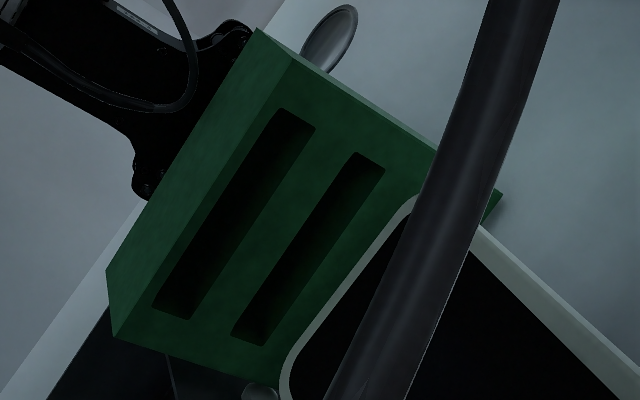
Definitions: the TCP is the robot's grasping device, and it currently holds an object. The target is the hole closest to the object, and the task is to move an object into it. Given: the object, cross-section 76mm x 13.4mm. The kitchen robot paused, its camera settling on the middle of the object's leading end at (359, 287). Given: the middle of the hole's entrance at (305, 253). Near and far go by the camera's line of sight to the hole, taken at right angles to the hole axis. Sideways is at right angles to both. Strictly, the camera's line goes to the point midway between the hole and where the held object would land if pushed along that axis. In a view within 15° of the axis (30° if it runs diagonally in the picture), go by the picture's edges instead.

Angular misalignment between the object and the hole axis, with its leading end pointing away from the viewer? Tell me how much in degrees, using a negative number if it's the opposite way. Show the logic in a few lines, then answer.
Leading end at (359, 287)
30 mm back along its center line: (395, 345)
If it were straight, that would be at (402, 348)
The difference has a component of 6.2 px toward the viewer
At about 2.66 px/mm, that's 6.2 / 2.66 = 2.3 mm
Its tail end leans asin(2.3 / 30) = 4° that way, so its leading end points away from the viewer
So: 4
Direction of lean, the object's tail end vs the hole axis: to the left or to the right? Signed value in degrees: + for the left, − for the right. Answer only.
2
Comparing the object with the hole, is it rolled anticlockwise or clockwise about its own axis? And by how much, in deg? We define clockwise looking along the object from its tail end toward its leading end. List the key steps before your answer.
Across its leading end, its midline runs from (299, 365) to (423, 205)
Matched to the hole, that would run from (302, 367) to (420, 203)
So it's rolled about 2° clockwise
So: Clockwise, 2°
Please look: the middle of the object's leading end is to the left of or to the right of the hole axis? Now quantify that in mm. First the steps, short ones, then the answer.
Leading end at (359, 287), hole at (305, 253)
Gap along the axis ≈ 29.3 mm
Pushed straight in, it lands at (326, 241)
Its miss has a component of 24.3 px to the right
Scale that way ≈ 2.94 px/mm
Offset = 24.3 / 2.94 = 8.3 mm
So: Right, 8.3 mm
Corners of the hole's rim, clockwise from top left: (354, 150), (386, 169), (262, 347), (227, 334)
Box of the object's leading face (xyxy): [282, 195, 438, 373]
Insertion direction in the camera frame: [-0.33, -0.43, 0.84]
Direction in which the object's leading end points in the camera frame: [-0.27, -0.39, 0.88]
